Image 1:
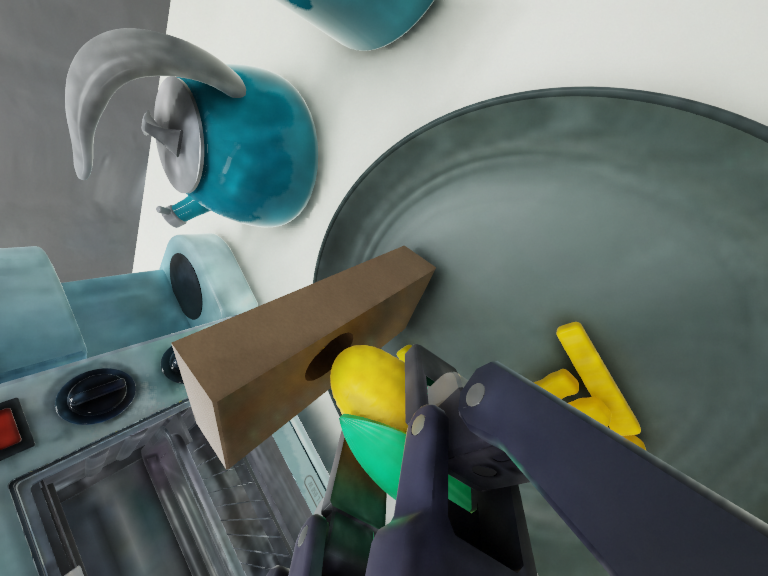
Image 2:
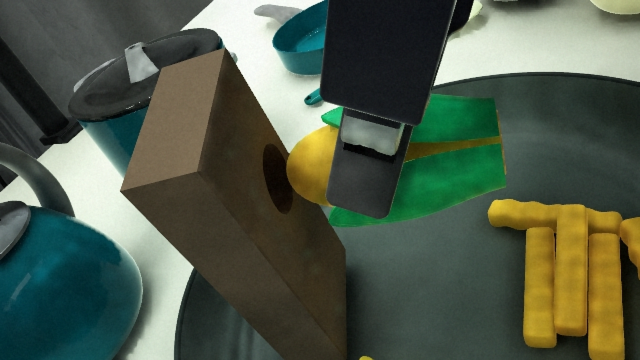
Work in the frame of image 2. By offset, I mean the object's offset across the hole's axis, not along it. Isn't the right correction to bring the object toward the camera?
Yes
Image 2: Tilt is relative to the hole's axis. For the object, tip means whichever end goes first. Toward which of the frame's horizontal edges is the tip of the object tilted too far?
Toward the top edge
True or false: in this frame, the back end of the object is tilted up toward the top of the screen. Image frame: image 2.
False
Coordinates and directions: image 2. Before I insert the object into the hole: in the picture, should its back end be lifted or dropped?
Lifted
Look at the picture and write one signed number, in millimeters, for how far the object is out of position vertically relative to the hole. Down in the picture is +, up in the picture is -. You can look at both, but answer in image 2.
-0.9 mm
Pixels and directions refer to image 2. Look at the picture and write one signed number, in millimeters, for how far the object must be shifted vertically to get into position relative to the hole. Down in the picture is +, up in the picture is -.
+0.9 mm
